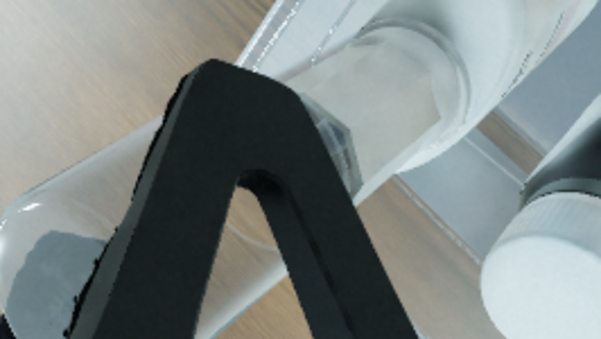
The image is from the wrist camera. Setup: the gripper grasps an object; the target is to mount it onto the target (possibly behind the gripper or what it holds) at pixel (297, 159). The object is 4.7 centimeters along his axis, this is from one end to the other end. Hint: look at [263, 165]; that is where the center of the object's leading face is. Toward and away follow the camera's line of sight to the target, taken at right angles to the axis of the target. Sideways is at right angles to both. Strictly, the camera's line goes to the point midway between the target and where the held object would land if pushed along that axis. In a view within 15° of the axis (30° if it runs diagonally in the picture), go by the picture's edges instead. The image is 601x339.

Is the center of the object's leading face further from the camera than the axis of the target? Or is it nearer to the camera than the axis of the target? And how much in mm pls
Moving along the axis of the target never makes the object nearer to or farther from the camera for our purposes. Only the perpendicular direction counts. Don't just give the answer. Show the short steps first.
Leading end at [263, 165], target at [297, 159]
Gap along the axis ≈ 12.0 mm
Pushed straight on, it lands at [300, 140]
Its miss has a component of 13.0 px nearer to the camera
Scale that way ≈ 4.42 px/mm
Offset = 13.0 / 4.42 = 2.9 mm
So: 2.9 mm nearer
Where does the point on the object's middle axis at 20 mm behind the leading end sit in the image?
[192, 216]
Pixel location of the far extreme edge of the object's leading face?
[207, 204]
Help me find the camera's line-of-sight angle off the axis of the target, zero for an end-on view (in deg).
39
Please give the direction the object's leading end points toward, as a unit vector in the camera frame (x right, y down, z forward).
[0.58, -0.29, 0.76]
